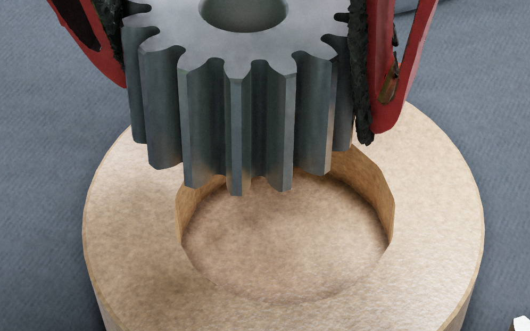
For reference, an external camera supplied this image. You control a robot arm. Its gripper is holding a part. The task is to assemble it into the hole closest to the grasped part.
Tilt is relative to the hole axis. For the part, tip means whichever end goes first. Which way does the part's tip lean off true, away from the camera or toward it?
Toward

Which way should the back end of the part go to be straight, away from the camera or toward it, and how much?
Toward the camera, 10 degrees.

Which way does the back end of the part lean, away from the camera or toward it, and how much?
Away from the camera, 10 degrees.

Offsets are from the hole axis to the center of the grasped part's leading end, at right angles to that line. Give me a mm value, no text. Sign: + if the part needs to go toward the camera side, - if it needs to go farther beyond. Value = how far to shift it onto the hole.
0.8

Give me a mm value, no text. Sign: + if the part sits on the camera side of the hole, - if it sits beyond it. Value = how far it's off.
-0.8

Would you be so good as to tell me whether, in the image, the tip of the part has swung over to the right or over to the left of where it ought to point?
It has swung 2° over to the left.

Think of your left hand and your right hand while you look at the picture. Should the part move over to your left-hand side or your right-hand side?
It should move over to the right-hand side.

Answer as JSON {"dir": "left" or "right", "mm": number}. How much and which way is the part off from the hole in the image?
{"dir": "left", "mm": 7.8}

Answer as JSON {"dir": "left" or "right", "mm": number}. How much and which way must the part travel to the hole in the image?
{"dir": "right", "mm": 7.8}
